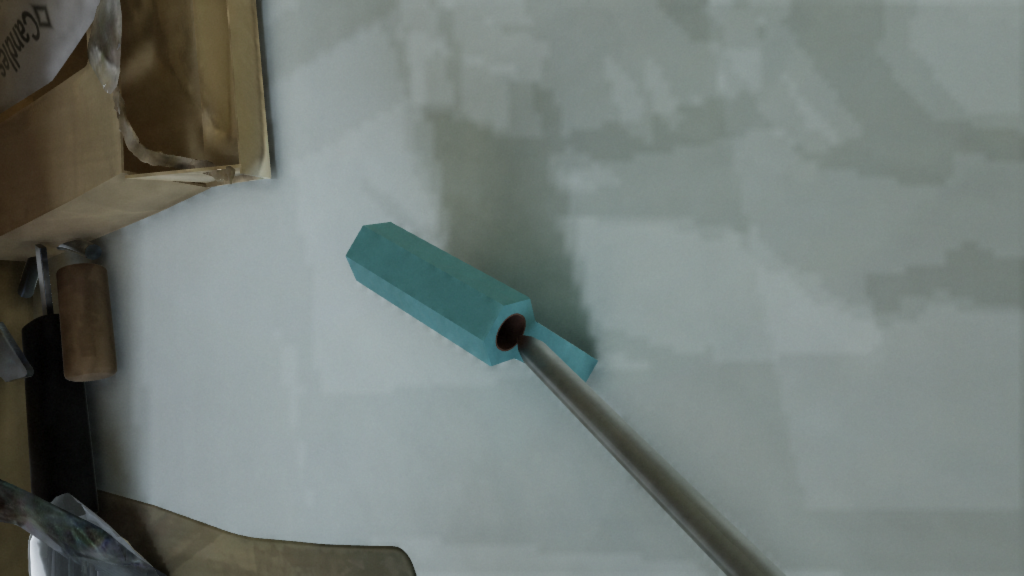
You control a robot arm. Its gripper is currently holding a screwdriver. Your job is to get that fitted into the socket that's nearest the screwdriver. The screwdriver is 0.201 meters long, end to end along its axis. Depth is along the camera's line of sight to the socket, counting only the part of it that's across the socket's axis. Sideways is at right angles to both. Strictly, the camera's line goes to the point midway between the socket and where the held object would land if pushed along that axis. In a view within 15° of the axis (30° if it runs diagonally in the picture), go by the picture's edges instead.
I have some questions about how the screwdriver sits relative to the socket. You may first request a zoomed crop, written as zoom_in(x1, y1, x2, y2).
zoom_in(480, 260, 650, 430)
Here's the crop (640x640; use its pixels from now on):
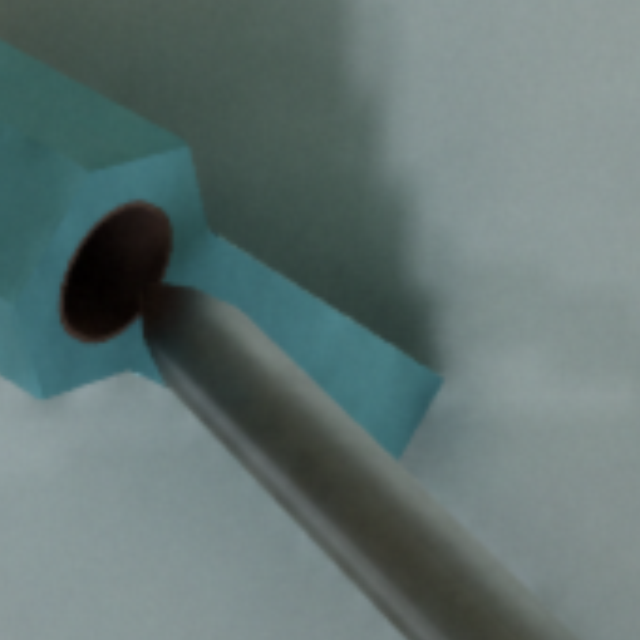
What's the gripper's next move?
Tilt the screwdriver's tail end 9° toward the top of the picture and 20° to the far side, pivoting on its leading end. Move the screwdriver 4 mm to the near side. Then guide it straight in.
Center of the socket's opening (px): (116, 272)
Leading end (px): (150, 293)
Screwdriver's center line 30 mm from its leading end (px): (395, 547)
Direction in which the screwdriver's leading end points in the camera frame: [-0.42, -0.39, 0.82]
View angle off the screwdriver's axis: 38°
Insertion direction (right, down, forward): [-0.72, -0.39, 0.58]
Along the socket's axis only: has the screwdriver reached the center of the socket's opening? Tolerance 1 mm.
Yes
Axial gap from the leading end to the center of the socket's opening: 0 mm
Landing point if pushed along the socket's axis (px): (144, 290)
